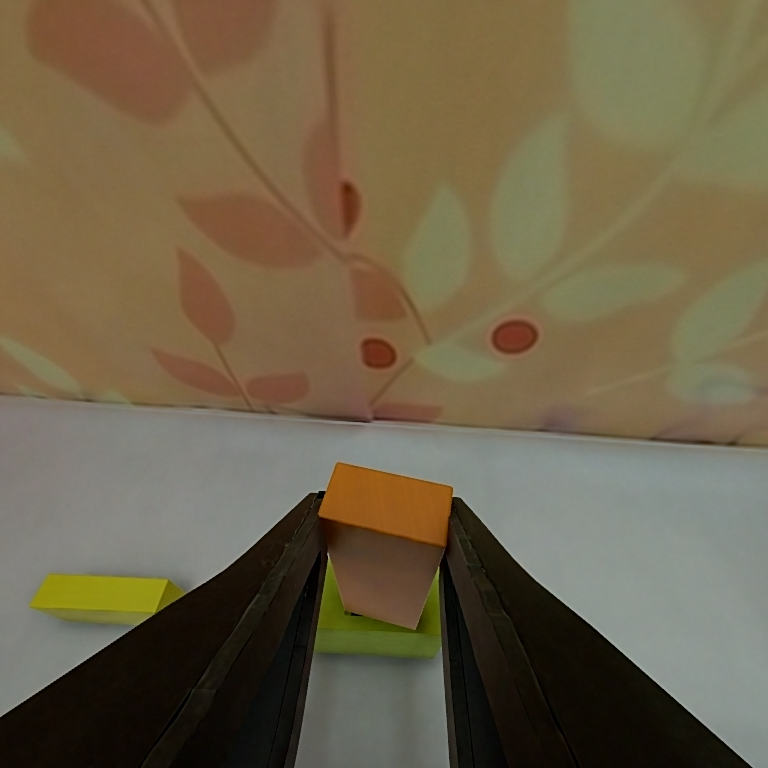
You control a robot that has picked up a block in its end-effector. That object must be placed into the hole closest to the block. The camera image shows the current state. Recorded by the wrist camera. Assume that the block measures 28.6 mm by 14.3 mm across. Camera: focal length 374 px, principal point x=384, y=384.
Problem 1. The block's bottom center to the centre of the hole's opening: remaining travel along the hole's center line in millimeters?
Can't tell exactly from nearly end-on: roughly 0 to 7 mm. A side view would settle it.
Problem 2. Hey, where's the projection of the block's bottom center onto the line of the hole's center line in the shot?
x=383, y=592
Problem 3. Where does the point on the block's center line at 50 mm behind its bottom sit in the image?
x=385, y=558
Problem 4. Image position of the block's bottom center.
x=383, y=600
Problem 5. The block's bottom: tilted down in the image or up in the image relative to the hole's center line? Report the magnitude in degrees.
Up, 1°
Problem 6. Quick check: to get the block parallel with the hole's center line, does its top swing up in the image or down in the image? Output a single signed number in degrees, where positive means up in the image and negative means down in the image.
1
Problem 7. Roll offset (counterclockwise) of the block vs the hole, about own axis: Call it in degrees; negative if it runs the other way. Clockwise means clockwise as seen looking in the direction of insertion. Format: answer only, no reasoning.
-11
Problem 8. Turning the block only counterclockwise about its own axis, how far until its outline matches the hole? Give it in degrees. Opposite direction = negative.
11
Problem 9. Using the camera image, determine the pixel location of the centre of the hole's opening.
x=383, y=594
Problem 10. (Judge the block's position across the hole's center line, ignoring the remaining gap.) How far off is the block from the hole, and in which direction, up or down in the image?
3 mm down
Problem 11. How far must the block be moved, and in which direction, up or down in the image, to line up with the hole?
3 mm up
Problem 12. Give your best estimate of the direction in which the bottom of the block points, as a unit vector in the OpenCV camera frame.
[-0.01, 0.68, 0.73]
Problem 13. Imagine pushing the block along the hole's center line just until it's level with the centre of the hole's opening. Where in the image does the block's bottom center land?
x=383, y=601
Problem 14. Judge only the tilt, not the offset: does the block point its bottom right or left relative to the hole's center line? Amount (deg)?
0°
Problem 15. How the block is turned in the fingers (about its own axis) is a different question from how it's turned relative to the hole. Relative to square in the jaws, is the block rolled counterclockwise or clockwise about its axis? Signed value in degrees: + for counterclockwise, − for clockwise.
-10
